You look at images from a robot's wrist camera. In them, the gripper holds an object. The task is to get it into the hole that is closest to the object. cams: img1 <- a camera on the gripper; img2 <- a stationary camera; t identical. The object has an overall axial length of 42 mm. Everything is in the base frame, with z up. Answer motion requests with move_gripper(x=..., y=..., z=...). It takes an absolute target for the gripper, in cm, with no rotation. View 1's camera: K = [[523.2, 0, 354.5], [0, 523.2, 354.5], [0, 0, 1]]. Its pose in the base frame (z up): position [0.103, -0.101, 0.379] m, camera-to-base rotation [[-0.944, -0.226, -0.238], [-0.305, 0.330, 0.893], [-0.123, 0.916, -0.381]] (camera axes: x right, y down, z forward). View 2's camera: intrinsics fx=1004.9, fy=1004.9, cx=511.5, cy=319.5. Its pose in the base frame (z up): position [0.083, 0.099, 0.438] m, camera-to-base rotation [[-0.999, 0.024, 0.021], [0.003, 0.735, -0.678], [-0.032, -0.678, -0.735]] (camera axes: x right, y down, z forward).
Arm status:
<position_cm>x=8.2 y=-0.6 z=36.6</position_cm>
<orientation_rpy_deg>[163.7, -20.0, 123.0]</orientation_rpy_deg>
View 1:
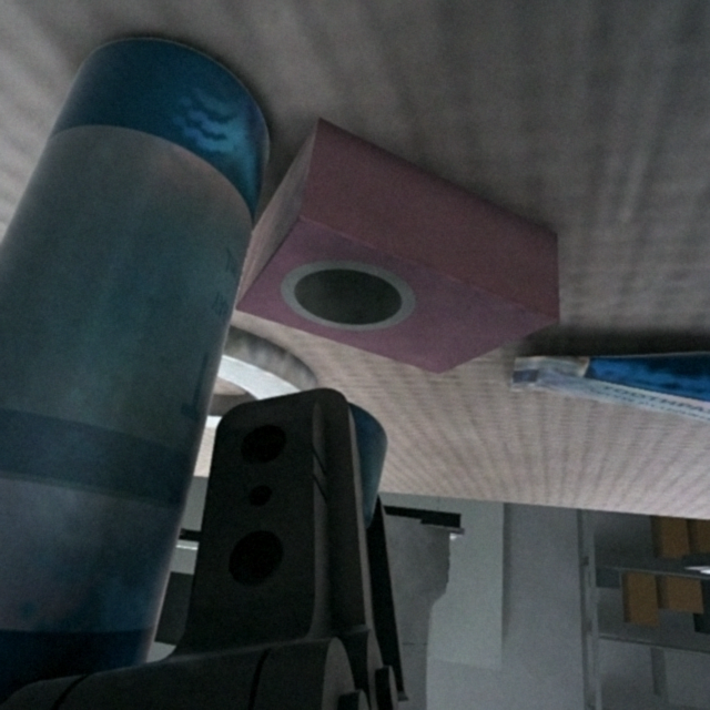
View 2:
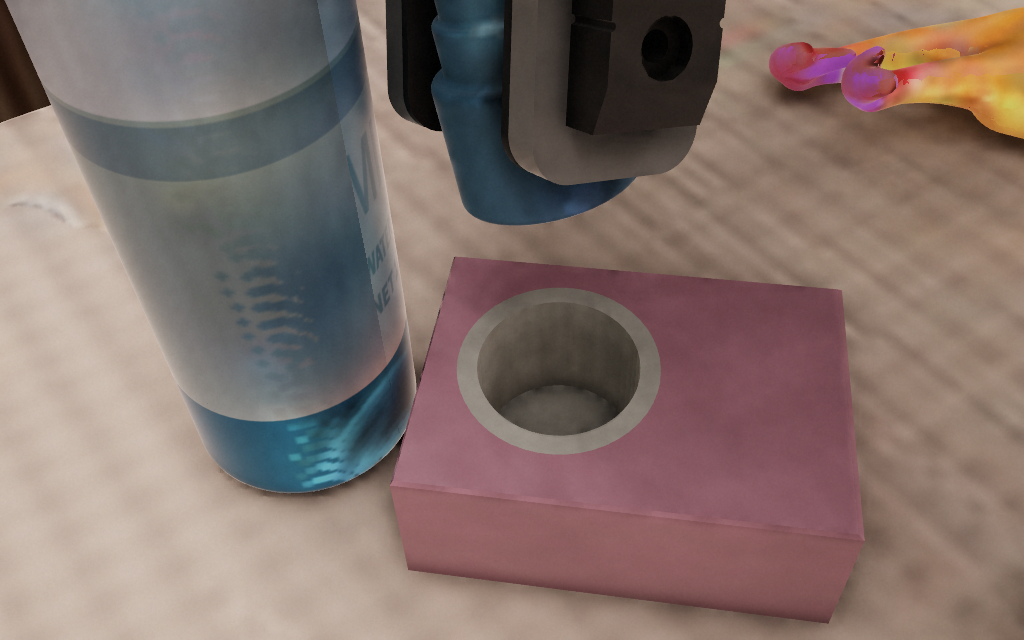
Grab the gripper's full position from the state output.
x=8.2 y=-0.6 z=36.6
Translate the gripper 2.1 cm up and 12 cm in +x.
move_gripper(x=20.2, y=-0.6, z=38.7)
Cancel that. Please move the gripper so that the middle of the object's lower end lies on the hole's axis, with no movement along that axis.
move_gripper(x=8.1, y=-0.2, z=36.6)
